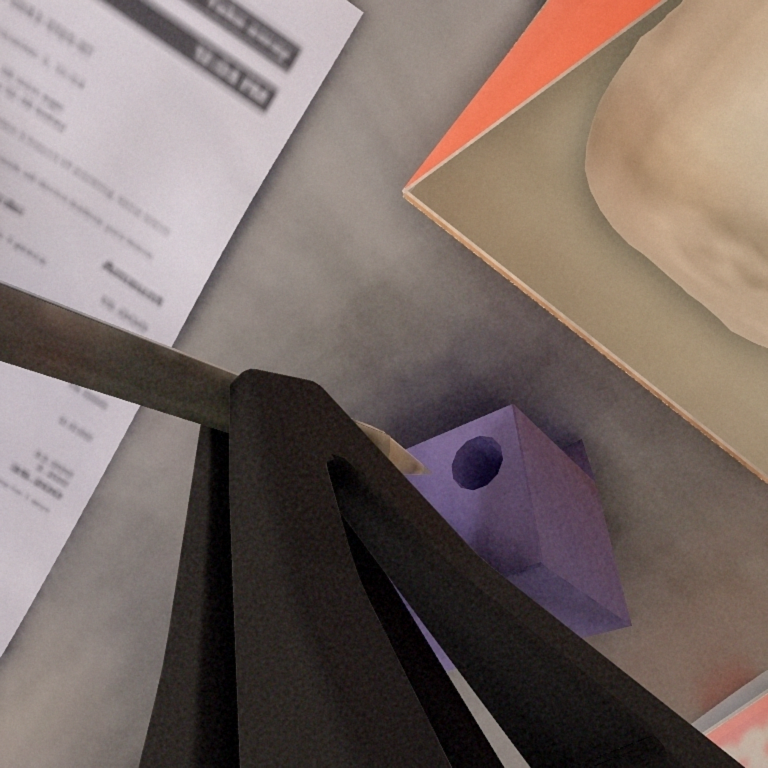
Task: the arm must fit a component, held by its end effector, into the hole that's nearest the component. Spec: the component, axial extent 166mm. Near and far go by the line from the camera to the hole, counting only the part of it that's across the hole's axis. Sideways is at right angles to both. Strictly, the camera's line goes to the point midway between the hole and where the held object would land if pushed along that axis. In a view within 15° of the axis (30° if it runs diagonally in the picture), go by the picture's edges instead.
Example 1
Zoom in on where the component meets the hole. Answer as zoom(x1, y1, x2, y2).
zoom(380, 400, 560, 580)
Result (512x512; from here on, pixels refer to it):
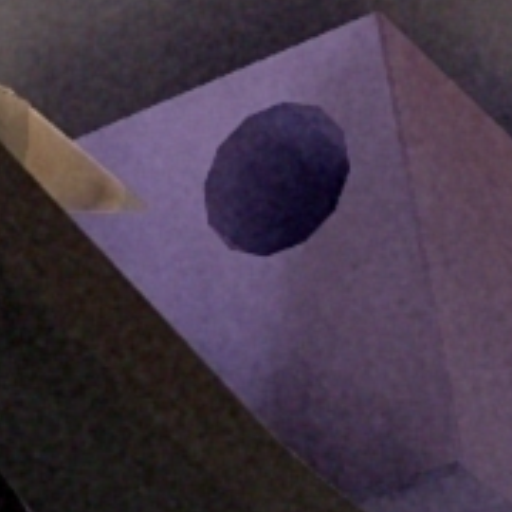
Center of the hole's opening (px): (274, 177)
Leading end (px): (153, 210)
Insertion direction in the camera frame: [0.59, 0.47, 0.65]
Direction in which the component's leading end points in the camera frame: [0.65, 0.30, 0.69]
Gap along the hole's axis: 6.0 mm
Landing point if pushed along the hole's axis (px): (205, 247)
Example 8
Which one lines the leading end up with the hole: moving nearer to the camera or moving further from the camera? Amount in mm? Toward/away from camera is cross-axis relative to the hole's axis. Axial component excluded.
1.1 mm nearer
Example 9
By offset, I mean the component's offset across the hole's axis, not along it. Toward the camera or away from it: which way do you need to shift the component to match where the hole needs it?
Toward
